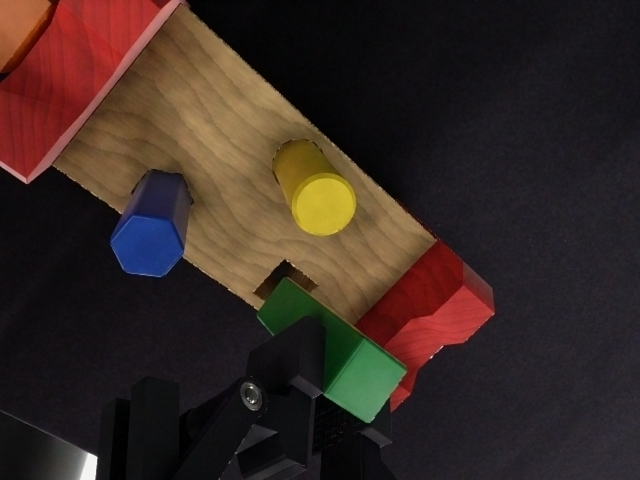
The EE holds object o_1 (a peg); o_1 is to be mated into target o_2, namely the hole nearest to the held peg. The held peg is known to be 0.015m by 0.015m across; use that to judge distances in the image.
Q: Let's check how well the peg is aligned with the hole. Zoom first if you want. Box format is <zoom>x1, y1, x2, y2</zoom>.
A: <zoom>130, 180, 410, 460</zoom>
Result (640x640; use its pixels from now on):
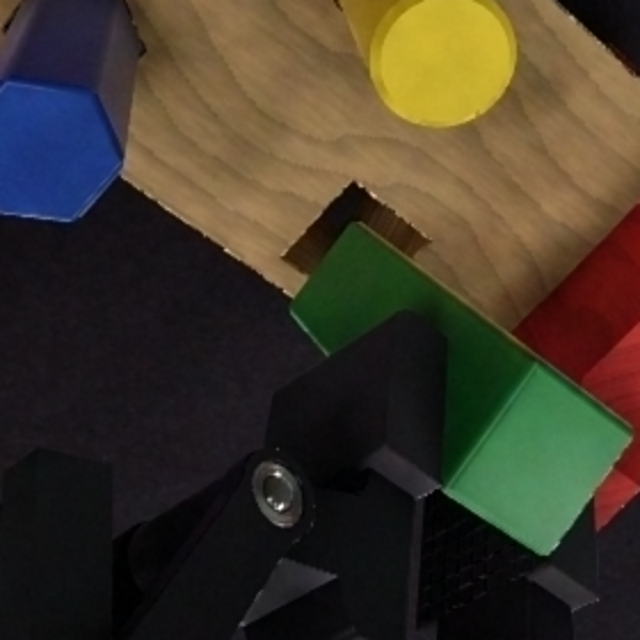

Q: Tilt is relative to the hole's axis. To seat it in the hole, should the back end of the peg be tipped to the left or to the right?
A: left

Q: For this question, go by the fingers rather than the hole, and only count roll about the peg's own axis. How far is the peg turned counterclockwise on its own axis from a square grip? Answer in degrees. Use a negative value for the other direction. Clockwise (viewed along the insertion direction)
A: 2

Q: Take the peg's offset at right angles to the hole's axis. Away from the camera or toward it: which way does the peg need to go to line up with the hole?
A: away

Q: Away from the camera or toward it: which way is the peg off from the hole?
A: toward

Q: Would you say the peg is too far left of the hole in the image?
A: Yes

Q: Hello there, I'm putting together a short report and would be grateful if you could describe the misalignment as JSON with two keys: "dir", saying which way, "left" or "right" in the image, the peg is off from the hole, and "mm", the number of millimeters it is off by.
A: {"dir": "left", "mm": 1.1}

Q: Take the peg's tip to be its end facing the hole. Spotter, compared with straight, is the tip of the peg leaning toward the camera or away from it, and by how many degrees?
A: Away from the camera, 8°

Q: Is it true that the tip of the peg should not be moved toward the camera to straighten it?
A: No
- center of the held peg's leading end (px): [359, 291]
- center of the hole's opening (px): [357, 248]
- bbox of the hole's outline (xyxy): [282, 180, 430, 313]
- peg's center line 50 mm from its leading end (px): [526, 444]
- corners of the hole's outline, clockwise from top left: [352, 180], [430, 240], [360, 313], [282, 257]
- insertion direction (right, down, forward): [-0.18, -0.37, 0.91]
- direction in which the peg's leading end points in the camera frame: [-0.38, -0.18, 0.91]
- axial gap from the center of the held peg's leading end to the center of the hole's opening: 15.9 mm
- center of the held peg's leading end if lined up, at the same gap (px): [371, 302]
